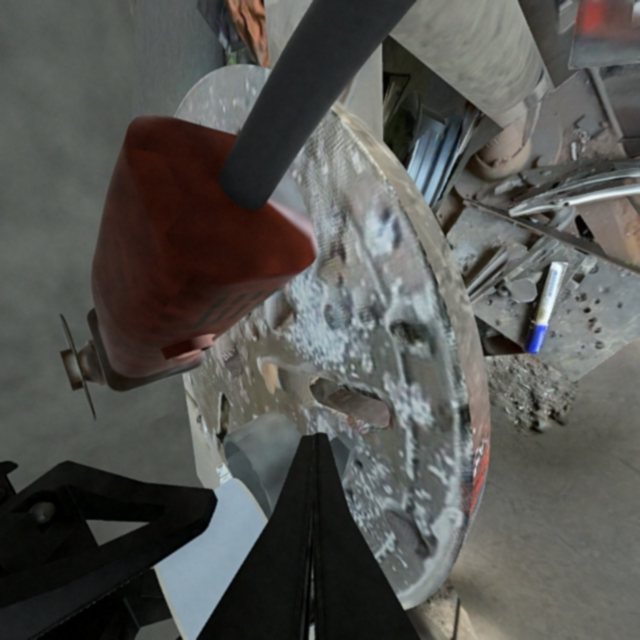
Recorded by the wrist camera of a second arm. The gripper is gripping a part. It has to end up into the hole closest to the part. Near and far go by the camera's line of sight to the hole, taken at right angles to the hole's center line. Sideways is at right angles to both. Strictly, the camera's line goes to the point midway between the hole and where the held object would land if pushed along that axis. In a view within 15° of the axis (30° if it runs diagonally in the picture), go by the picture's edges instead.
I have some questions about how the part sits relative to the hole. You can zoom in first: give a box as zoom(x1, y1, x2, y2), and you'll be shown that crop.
zoom(70, 340, 370, 640)
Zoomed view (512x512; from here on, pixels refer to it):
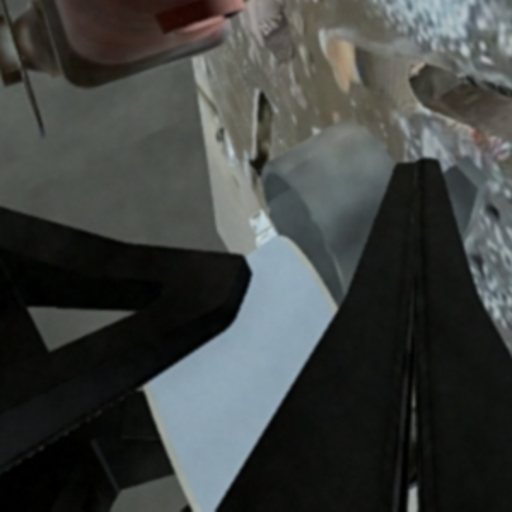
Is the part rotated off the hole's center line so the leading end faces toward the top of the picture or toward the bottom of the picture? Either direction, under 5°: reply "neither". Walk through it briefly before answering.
Leading end at (316, 299)
30 mm back along its center line: (182, 423)
If it were straight, that would be at (178, 416)
The difference has a component of 8.8 px toward the bottom of the picture
At about 6.06 px/mm, that's 8.8 / 6.06 = 1.5 mm
Its back end leans asin(1.5 / 30) = 3° that way, so its leading end points toward the top of the picture
Final answer: neither
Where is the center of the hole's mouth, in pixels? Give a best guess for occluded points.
(299, 240)
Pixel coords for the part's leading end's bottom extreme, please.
(358, 373)
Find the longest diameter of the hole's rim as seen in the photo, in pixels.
155
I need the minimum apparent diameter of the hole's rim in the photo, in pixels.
38
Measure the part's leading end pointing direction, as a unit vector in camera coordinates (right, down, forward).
[0.70, -0.32, 0.64]
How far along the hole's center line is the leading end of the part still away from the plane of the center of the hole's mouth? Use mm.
1.6 mm
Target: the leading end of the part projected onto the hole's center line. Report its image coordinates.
(293, 245)
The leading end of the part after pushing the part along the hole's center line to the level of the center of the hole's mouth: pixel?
(322, 293)
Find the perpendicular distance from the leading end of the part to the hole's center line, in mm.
13.0
